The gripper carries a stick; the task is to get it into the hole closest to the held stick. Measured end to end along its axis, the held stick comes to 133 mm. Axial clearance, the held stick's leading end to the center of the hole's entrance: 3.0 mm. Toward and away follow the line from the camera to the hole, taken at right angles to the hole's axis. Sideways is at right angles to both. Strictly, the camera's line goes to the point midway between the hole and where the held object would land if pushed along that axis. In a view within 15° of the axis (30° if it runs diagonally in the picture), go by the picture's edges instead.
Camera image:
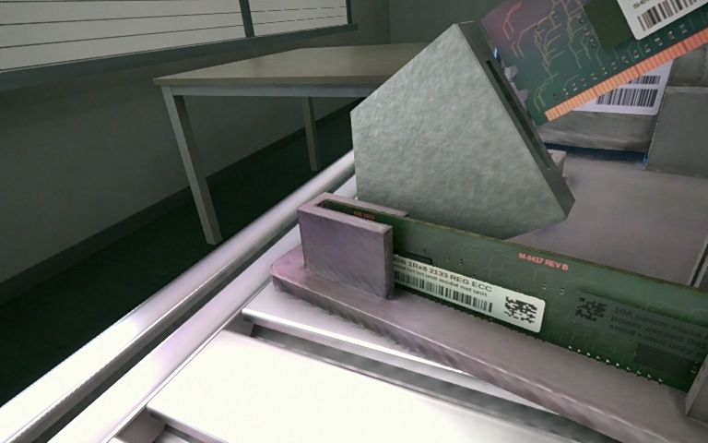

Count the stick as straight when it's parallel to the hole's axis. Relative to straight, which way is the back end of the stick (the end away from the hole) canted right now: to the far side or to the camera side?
Far side

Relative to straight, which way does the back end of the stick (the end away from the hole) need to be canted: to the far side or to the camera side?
Camera side

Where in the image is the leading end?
(509, 73)

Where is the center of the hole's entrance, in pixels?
(519, 115)

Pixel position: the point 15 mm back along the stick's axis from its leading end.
(572, 35)

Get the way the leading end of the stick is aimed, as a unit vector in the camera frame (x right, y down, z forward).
[-0.72, 0.36, 0.60]

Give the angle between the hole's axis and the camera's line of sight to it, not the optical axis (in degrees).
71 degrees

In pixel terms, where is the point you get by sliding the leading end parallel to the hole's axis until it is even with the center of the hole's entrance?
(499, 80)
